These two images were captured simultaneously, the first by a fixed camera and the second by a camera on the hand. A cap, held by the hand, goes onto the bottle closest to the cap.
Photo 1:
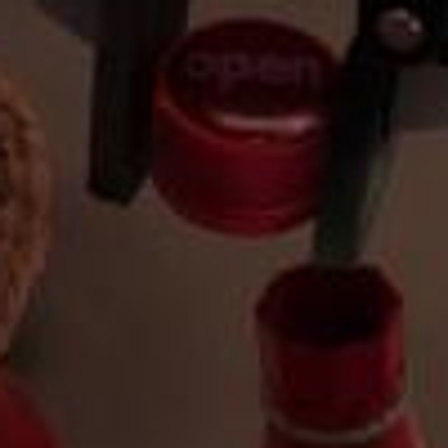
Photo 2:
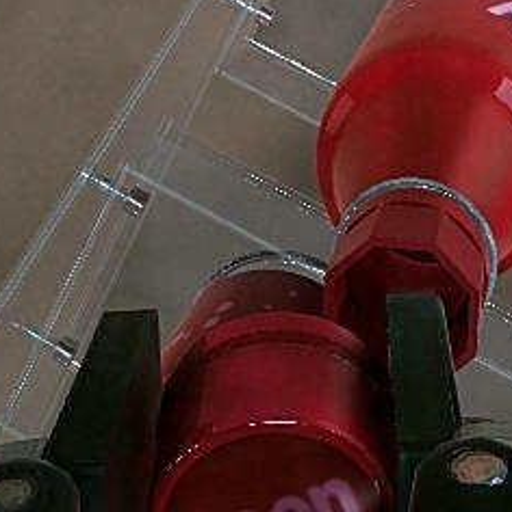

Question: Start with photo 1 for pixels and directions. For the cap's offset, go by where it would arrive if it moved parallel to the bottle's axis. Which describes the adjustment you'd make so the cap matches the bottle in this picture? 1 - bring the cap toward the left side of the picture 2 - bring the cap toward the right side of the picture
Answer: 2
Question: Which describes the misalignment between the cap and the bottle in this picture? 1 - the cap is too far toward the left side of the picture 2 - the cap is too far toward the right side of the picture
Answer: 1
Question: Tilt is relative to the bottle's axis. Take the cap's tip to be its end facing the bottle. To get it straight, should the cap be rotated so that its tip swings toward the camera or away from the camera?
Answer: Toward the camera
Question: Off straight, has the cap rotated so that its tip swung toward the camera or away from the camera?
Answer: Away from the camera
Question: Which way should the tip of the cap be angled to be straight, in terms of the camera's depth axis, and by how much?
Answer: Toward the camera, 12°
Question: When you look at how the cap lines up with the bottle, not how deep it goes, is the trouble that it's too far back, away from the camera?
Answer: Yes
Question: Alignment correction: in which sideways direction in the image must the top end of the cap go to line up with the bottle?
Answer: Left
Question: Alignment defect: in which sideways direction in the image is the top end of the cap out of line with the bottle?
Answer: Right
